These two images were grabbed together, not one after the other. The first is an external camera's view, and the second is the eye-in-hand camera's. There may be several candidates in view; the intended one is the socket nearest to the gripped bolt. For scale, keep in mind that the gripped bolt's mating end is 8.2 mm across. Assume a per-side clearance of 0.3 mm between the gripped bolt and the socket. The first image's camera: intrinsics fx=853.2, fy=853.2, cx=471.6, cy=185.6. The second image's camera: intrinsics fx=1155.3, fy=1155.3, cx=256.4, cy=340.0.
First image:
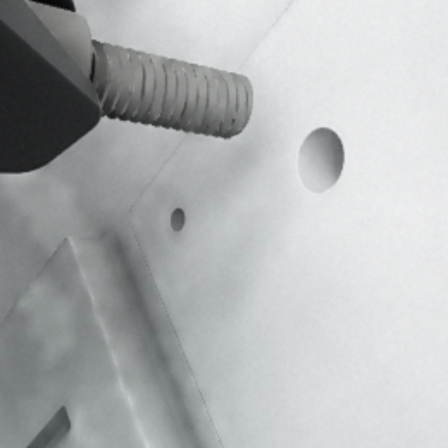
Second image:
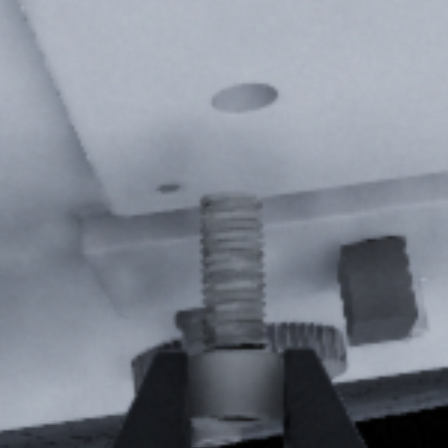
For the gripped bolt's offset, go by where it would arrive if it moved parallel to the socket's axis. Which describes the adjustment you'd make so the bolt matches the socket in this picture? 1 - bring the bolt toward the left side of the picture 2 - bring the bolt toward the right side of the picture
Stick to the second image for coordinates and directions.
2
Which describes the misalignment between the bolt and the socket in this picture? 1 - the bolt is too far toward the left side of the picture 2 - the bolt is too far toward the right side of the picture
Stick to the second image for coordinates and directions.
1
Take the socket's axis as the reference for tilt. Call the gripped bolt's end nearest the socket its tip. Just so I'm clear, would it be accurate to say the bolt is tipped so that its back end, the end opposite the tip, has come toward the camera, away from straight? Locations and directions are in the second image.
No
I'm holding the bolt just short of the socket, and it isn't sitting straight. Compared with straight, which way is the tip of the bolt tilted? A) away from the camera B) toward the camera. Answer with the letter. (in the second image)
B
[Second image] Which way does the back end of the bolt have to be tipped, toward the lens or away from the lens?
Toward the lens
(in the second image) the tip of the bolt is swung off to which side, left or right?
right
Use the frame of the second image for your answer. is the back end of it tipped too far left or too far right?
left
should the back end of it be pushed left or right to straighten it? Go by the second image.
right
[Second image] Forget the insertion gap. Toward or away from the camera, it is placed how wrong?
Too much toward the camera
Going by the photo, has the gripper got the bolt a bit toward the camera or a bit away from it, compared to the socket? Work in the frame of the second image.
A bit toward the camera, 3 mm.
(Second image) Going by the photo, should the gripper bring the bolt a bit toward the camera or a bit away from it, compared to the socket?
A bit away from the camera, 3 mm.
